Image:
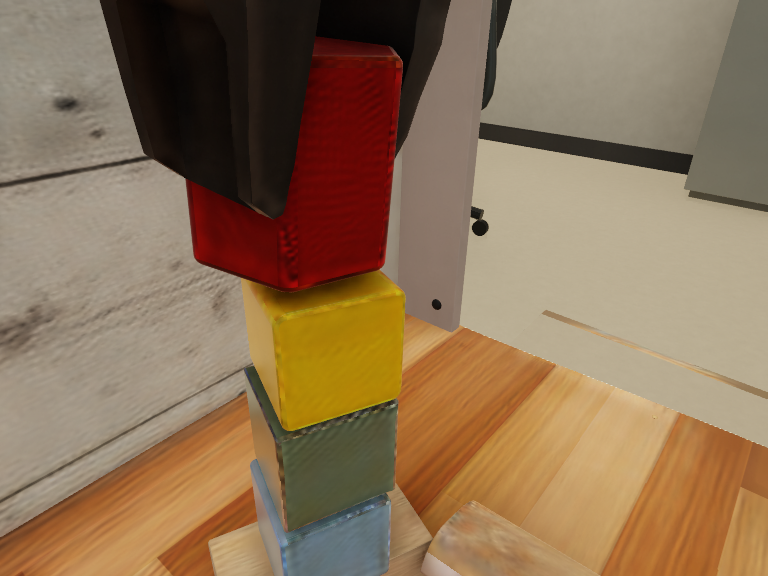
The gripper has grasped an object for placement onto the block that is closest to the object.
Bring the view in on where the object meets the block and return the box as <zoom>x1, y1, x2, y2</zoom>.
<zoom>60, 30, 460, 430</zoom>
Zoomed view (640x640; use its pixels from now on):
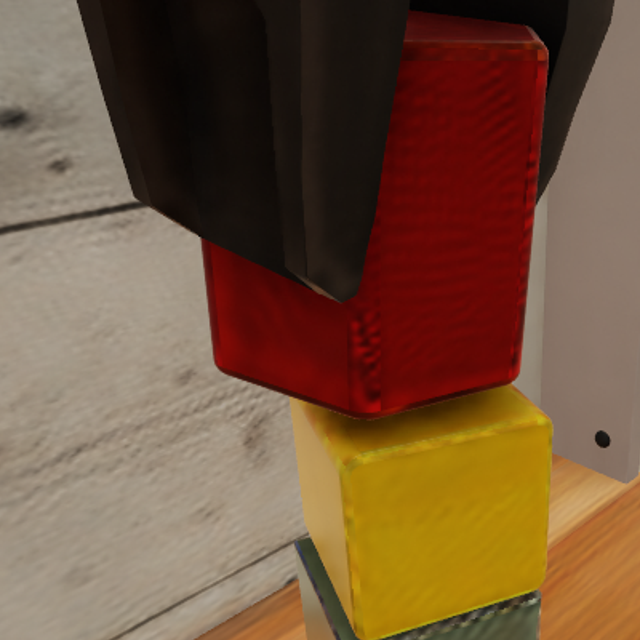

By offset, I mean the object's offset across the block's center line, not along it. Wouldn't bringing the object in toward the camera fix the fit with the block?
Yes

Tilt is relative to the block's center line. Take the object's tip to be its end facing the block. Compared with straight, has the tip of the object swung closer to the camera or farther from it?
farther

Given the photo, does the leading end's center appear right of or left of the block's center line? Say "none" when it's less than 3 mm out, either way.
Left

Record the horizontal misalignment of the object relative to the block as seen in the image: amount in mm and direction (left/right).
4.8 mm left

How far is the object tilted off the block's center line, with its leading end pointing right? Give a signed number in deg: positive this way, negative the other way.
-3

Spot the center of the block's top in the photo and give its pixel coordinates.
x=414, y=387

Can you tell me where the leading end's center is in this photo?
x=376, y=346

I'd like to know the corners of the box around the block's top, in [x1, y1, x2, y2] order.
[287, 334, 554, 460]

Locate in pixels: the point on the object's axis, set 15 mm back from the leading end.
x=376, y=240

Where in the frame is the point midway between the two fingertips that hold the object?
x=374, y=217

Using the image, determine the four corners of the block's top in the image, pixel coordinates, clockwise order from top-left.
x=287, y=364, x=465, y=334, x=554, y=414, x=344, y=460

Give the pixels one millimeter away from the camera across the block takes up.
3.2

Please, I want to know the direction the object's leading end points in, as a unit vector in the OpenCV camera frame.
[-0.08, 0.87, 0.49]

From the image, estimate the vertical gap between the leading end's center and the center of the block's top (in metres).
0.0049 m

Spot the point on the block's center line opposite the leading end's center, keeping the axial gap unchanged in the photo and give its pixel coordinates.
x=412, y=355

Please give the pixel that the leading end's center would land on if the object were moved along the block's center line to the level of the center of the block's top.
x=378, y=379
